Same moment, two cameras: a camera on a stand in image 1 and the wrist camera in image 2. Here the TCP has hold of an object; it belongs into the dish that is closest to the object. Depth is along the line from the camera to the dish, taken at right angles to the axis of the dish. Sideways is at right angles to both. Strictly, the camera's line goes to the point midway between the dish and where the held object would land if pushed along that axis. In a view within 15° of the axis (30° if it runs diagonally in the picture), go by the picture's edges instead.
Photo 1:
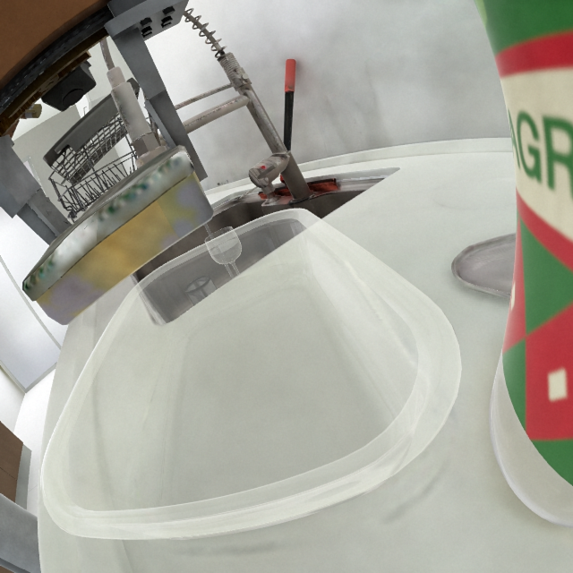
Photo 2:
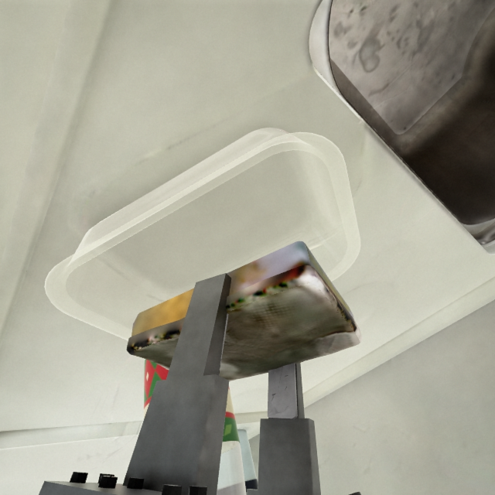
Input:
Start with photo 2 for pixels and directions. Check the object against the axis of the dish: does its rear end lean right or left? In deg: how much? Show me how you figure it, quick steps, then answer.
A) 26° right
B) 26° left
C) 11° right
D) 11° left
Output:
Leading end at [245, 309]
20 mm back along its center line: [248, 346]
If it were straight, that would be at [256, 345]
The difference has a component of 8.2 px left
At about 2.16 px/mm, that's 8.2 / 2.16 = 3.8 mm
Its rear end leans asin(3.8 / 20) = 11° that way, so its leading end points right
So: D
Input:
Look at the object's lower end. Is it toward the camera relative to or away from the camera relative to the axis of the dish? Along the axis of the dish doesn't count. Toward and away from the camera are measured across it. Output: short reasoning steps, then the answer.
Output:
Photo 2: leading end at [245, 309], dish at [223, 276]
Photo 1: leading end at [141, 228], dish at [200, 297]
Let g be the gap along the axis, d the offset away from photo 2's camera, and s the offset to the right in photo 2
s ≈ 7.6 mm
In photo 2 it looks 18.9 mm out along the axis: 0.78 g + 0.62 d - 0.02 s = 18.9
In photo 1 it looks 38.9 mm out along the axis: 0.93 g - 0.22 d + 0.29 s = 38.9
Solving: g = 36.0 mm, d = -14.6 mm
So: toward
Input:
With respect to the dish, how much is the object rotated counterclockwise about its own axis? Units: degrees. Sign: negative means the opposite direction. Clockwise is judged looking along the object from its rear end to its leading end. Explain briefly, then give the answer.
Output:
Across its leading end, its midline runs from [178, 334] to [330, 277]
Matched to the dish, that would run from [173, 331] to [333, 282]
So it's rolled about 6° counterclockwise
So: 6
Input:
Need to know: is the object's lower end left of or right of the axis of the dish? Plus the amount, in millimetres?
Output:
right, 7.6 mm
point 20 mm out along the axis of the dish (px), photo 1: [176, 257]
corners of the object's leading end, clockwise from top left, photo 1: [109, 233], [197, 172], [217, 219], [61, 332]
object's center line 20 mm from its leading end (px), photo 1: [115, 191]
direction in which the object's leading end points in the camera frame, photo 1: [0.39, 0.69, 0.61]
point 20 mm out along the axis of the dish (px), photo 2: [230, 302]
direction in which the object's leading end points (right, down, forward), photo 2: [-0.05, -0.71, 0.70]
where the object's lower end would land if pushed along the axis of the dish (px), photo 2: [231, 259]
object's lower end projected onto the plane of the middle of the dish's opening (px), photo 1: [181, 295]
